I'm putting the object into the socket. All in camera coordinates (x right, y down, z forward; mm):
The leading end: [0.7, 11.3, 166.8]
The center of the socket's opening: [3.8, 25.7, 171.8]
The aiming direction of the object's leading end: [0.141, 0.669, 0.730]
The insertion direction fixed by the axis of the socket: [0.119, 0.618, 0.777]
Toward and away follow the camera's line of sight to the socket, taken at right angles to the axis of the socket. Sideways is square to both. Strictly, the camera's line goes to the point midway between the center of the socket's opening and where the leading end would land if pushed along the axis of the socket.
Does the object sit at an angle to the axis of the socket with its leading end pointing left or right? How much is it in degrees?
Right, 1°

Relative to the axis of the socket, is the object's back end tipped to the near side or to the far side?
Far side

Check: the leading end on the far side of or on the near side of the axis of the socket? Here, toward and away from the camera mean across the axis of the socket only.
Far side
